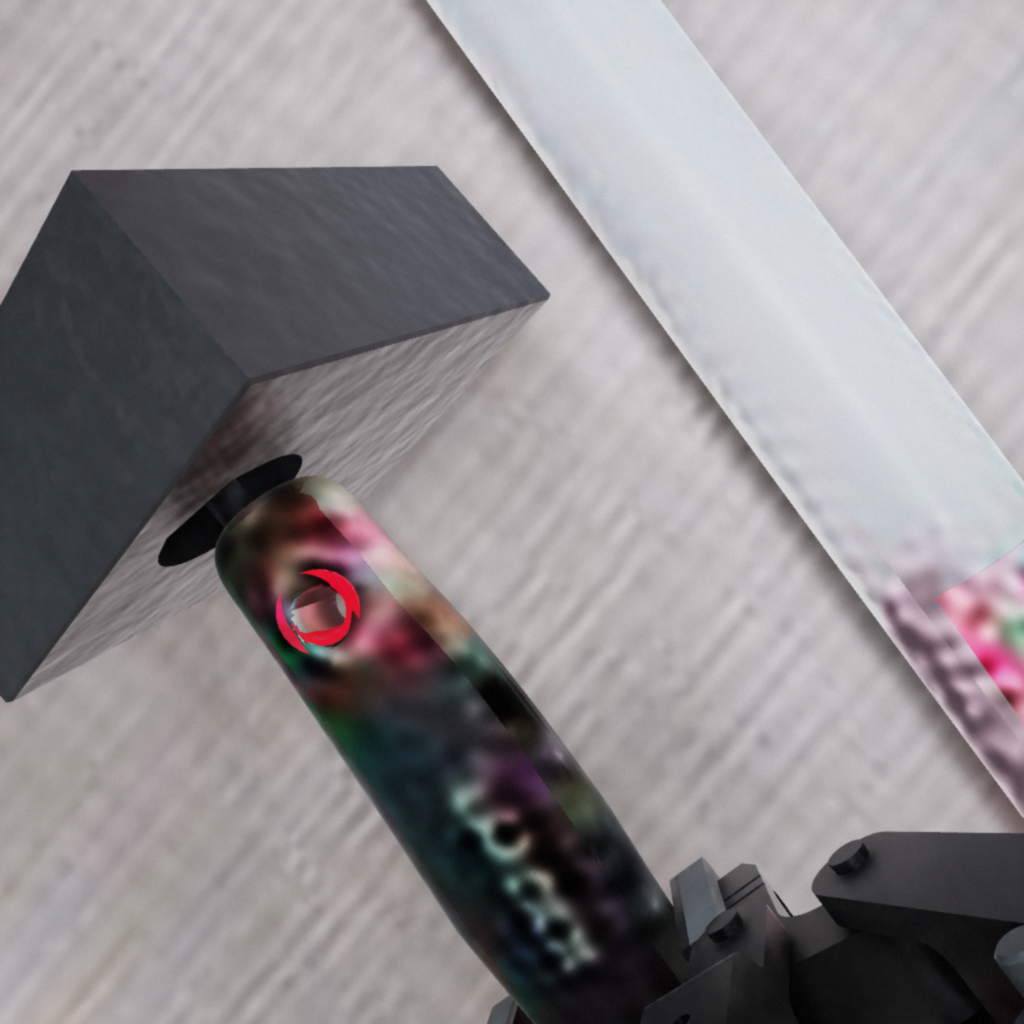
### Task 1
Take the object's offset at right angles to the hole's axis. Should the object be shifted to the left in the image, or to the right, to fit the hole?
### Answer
It should be shifted to the left.
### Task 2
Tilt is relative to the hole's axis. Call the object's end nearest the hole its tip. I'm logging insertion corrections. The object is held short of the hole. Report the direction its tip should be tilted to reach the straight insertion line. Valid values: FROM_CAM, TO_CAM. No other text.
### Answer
FROM_CAM
